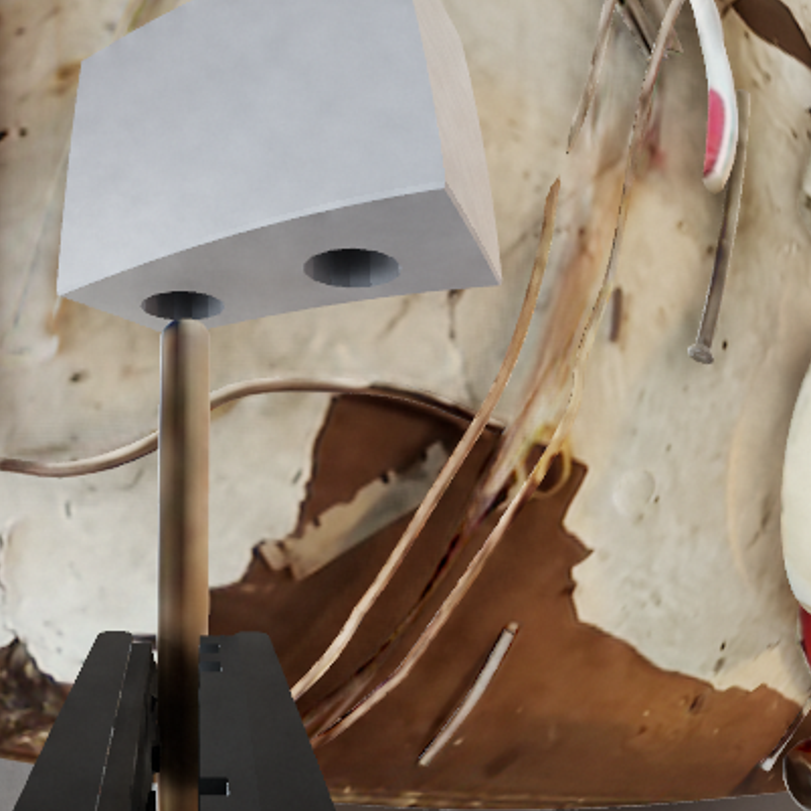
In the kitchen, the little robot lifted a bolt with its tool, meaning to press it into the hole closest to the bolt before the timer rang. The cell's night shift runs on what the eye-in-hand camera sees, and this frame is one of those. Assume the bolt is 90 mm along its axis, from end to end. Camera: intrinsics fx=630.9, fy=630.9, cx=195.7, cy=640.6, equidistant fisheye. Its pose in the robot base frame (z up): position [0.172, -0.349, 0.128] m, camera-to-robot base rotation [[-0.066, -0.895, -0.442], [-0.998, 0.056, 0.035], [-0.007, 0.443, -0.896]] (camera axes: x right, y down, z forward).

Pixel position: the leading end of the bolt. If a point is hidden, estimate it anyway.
[185, 325]
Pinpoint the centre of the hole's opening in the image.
[182, 306]
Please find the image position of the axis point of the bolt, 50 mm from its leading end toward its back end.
[181, 759]
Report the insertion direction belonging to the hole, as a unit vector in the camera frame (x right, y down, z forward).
[0.02, -0.99, -0.15]
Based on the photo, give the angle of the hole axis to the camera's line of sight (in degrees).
68 degrees
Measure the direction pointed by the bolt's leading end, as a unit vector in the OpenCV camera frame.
[0.01, -1.00, -0.06]
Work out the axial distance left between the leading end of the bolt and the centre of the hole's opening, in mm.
5.4 mm
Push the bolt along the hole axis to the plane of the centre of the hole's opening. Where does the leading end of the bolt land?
[186, 284]
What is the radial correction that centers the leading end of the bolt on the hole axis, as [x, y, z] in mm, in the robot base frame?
[-2.2, 0.8, -7.1]
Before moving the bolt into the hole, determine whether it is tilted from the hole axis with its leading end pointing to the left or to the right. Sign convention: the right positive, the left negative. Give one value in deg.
-1
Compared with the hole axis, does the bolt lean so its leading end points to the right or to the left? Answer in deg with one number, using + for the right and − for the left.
-1
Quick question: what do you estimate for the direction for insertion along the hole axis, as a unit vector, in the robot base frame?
[0.95, -0.08, -0.30]
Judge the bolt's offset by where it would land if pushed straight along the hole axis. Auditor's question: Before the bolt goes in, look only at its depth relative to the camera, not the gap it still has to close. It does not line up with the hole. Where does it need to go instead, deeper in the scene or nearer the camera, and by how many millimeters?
Deeper in the scene, 7.5 mm
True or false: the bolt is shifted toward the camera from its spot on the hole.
True
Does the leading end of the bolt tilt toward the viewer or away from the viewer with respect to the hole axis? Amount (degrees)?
away, 5 degrees
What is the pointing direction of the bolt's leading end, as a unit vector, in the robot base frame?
[0.92, -0.07, -0.39]
